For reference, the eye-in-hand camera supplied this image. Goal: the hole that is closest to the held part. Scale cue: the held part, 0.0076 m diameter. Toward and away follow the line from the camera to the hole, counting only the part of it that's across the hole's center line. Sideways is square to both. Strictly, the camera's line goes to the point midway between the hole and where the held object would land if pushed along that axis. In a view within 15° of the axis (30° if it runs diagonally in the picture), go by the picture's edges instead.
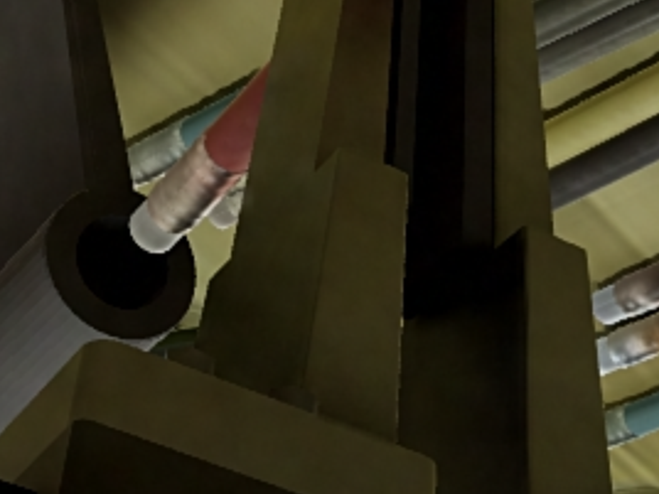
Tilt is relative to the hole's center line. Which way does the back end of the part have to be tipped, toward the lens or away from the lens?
Toward the lens
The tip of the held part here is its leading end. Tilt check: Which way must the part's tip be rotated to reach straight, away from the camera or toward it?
The tip must be rotated 3.2° away from the camera.
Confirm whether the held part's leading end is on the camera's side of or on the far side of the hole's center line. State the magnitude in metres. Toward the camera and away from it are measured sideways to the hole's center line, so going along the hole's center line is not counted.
0.0042 m to the far side
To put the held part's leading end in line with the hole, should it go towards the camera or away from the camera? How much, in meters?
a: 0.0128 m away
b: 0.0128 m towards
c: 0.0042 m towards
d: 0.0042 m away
c
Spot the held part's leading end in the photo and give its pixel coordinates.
[149, 233]
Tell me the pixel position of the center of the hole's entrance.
[122, 261]
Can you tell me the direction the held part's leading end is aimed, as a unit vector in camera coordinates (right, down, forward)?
[-0.49, 0.57, 0.66]
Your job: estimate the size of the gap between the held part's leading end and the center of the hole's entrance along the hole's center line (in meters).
0.0027
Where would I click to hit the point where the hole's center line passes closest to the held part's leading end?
[131, 253]
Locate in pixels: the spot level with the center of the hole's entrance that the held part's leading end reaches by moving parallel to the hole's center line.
[140, 241]
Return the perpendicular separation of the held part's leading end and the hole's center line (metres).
0.0043
